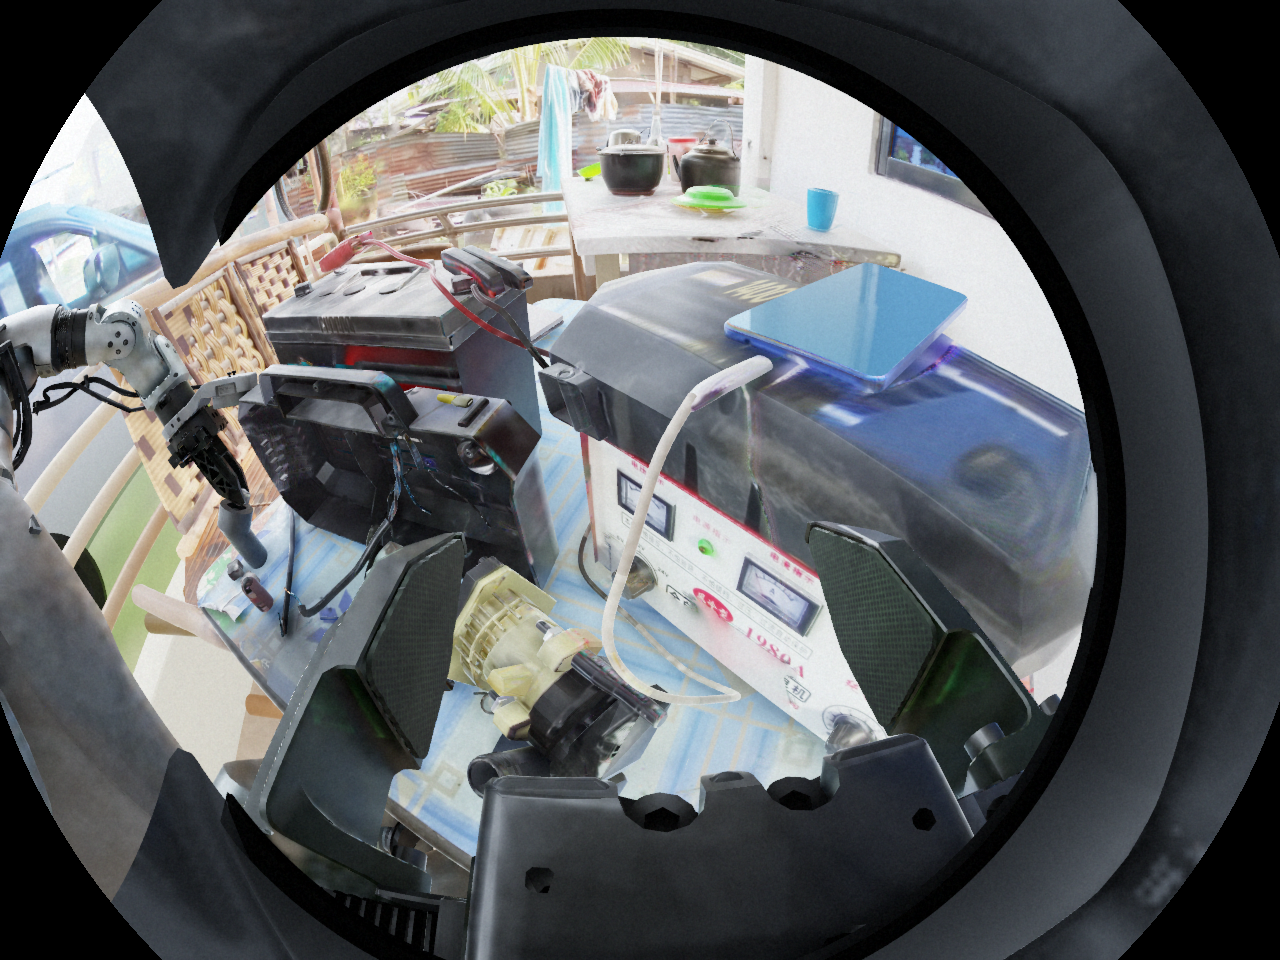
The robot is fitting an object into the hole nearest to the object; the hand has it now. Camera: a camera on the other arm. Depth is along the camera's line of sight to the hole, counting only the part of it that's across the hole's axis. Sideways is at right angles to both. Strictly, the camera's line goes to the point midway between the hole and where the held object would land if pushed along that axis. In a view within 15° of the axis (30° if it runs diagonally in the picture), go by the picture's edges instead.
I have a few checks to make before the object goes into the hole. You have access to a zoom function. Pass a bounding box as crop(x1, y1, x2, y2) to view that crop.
crop(200, 460, 300, 560)
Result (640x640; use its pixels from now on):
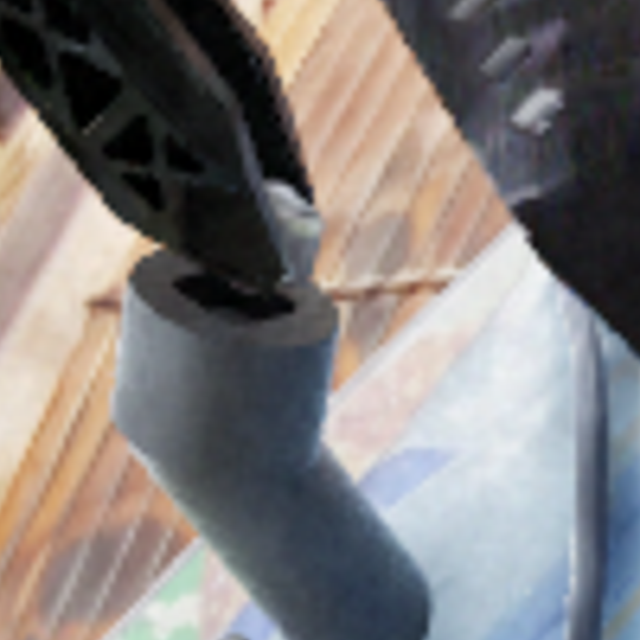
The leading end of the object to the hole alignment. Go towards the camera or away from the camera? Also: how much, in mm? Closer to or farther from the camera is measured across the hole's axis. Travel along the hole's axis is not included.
Can't tell exactly from this view: probably between 6.0 mm towards and 6.0 mm away. A closer look or another angle would help.
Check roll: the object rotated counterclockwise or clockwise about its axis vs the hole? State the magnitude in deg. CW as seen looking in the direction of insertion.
Hard to tell from this view: somewhere between 29° clockwise and 1° counterclockwise. A closer look or another angle would help.
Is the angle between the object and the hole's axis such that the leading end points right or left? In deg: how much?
left, 4°
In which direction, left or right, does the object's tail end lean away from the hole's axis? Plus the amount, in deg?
right, 4°
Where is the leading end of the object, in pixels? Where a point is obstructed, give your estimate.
[251, 267]
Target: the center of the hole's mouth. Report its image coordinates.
[234, 295]
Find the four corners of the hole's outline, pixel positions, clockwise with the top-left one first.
[162, 281], [235, 263], [307, 309], [233, 328]
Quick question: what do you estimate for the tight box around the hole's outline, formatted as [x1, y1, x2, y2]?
[162, 263, 307, 328]
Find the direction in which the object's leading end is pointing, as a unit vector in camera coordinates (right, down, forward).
[-0.43, 0.90, 0.04]
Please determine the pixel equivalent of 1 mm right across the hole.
5.4
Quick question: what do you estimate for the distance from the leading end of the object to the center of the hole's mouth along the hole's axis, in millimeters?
4.7 mm
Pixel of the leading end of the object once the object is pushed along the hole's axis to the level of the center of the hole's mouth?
[247, 293]
